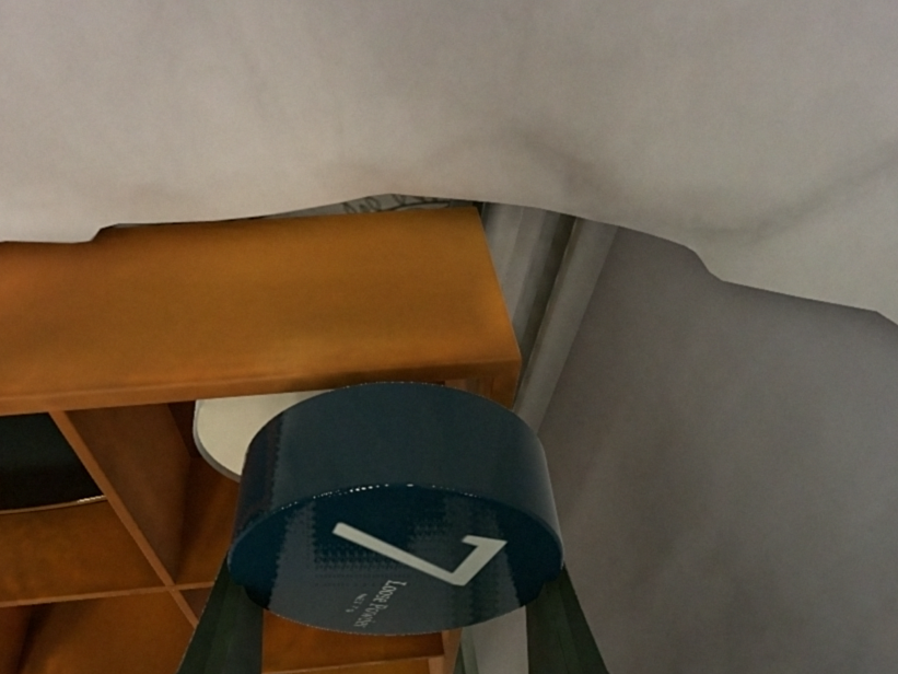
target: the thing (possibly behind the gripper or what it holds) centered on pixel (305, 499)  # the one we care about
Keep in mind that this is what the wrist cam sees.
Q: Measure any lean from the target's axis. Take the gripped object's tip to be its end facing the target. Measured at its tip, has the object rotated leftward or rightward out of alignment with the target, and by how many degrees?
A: Rightward, 4.6°

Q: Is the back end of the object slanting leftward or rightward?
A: It slants leftward.

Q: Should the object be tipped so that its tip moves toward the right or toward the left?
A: Its tip should move toward the left.

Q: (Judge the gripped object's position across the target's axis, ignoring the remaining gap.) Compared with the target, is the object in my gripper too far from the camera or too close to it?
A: It's too close to the camera.

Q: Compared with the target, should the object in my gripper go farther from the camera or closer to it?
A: It should go farther from the camera.

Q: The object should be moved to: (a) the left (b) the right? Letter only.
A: a

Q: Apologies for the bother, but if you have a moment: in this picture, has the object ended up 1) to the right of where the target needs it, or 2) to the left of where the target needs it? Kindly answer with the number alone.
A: 1
